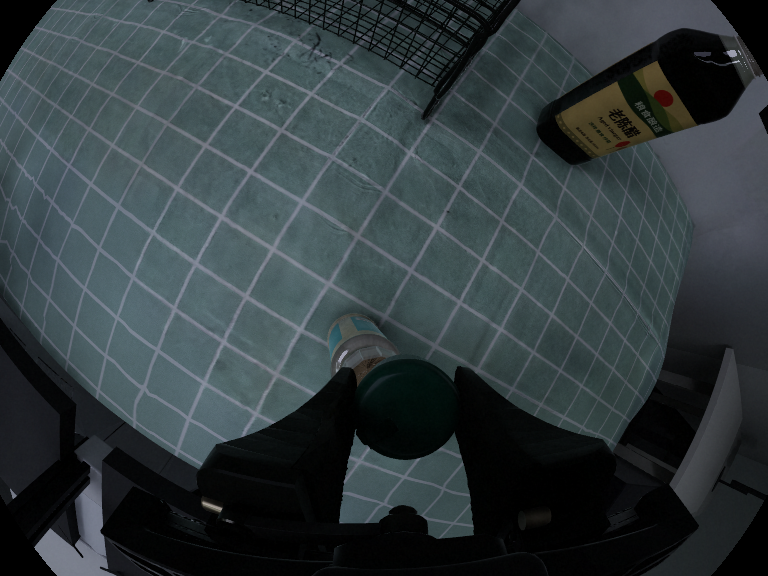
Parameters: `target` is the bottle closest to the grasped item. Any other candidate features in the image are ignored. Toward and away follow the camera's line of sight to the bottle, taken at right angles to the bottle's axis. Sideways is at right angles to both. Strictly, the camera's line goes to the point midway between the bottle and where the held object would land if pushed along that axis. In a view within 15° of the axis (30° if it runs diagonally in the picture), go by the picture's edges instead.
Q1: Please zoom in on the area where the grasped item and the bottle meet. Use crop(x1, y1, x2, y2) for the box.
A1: crop(310, 290, 540, 520)
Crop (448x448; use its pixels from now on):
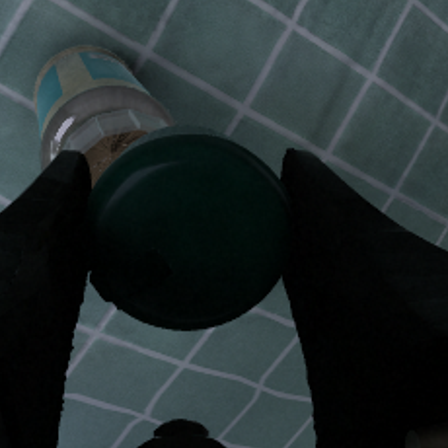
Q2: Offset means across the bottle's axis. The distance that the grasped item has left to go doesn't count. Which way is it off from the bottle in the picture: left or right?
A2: Right
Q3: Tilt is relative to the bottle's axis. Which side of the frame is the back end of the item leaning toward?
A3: Left
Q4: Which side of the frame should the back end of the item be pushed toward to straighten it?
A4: Right
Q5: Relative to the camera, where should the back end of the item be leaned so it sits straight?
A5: Away from the camera
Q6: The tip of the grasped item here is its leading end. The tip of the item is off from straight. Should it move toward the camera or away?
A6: toward
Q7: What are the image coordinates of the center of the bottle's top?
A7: (132, 192)
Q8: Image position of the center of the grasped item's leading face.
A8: (184, 202)
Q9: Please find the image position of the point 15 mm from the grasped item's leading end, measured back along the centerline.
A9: (184, 228)
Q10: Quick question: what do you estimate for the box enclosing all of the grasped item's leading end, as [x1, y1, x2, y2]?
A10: [104, 124, 264, 274]
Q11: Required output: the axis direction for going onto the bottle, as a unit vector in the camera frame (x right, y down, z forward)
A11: [-0.20, -0.06, 0.98]
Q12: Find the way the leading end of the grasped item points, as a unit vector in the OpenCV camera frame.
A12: [0.07, 0.03, 1.00]
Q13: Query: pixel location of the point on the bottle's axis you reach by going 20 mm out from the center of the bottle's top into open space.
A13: (152, 233)
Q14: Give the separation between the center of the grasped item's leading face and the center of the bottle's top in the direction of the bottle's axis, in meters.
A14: 0.0081
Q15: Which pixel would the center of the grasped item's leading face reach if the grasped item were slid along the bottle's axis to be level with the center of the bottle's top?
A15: (174, 188)
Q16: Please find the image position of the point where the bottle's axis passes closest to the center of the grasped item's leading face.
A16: (139, 208)
